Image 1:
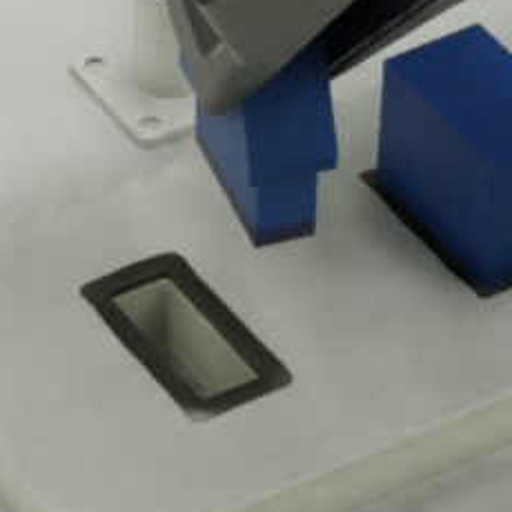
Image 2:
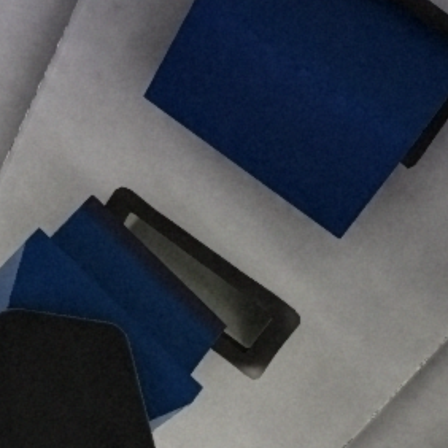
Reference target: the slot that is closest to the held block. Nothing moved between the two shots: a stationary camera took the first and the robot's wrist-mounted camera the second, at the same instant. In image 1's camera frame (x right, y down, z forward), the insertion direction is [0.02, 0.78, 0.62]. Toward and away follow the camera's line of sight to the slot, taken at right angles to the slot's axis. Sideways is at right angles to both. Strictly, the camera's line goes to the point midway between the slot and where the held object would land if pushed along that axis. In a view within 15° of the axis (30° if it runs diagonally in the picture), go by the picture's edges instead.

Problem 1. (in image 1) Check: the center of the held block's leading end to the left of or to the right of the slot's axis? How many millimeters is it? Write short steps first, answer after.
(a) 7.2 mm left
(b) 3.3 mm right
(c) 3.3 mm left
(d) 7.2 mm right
Leading end at (254, 186), slot at (184, 334)
Gap along the axis ≈ 13.3 mm
Pushed straight in, it lands at (253, 283)
Its miss has a component of 68.4 px to the right
Scale that way ≈ 9.55 px/mm
Offset = 68.4 / 9.55 = 7.2 mm
Answer: d
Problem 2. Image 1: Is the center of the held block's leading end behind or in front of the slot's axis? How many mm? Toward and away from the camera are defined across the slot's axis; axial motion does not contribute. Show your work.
Image 1: leading end at (254, 186), slot at (184, 334)
Image 2: leading end at (142, 275), slot at (187, 283)
Let g be the gap along the axis, d the offset away from image 1's camera, and s the offset to the right in image 1
s ≈ 7.2 mm
In image 1 it looks 15.3 mm out along the axis: 0.75 g + 0.67 d - 0.01 s = 15.3
In image 2 it looks 2.3 mm out along the axis: 0.71 g - 0.33 d - 0.63 s = 2.3
Solving: g = 13.3 mm, d = 8.0 mm
Answer: 8.0 mm behind
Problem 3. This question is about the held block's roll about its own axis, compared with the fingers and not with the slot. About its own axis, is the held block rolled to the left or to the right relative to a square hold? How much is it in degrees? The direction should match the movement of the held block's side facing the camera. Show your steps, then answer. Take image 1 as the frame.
Across its leading end, its midline runs from (224, 193) to (283, 180)
Square in the fingers, that would run from (225, 195) to (282, 178)
So it's rolled about 6° to the left
Answer: 6° left
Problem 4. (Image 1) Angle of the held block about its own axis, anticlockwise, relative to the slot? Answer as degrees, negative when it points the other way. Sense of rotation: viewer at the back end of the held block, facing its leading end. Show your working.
Across its leading end, its midline runs from (224, 193) to (283, 180)
Matched to the slot, that would run from (227, 197) to (281, 176)
So it's rolled about 12° clockwise
Answer: -12
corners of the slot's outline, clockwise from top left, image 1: (106, 293), (167, 269), (264, 375), (201, 400)
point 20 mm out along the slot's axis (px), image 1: (184, 186)
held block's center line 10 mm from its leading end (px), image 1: (256, 112)
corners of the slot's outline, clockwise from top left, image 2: (129, 209), (274, 316), (244, 355), (105, 251)
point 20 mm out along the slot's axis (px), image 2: (97, 391)
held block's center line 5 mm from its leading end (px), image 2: (118, 303)
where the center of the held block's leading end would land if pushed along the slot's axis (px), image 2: (202, 207)
